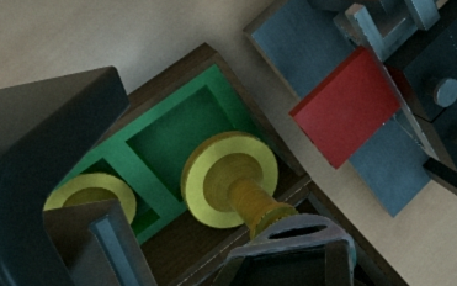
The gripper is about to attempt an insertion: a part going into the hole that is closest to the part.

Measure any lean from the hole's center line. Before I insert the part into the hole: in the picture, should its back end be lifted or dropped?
Dropped

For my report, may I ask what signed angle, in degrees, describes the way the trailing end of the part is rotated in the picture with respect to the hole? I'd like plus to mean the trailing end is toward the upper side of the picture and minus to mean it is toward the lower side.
+4.9°

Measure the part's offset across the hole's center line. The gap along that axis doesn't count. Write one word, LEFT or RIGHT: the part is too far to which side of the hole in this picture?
RIGHT

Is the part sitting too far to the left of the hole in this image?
No

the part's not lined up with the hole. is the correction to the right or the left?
to the left

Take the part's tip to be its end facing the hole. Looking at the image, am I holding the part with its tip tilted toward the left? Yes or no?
Yes
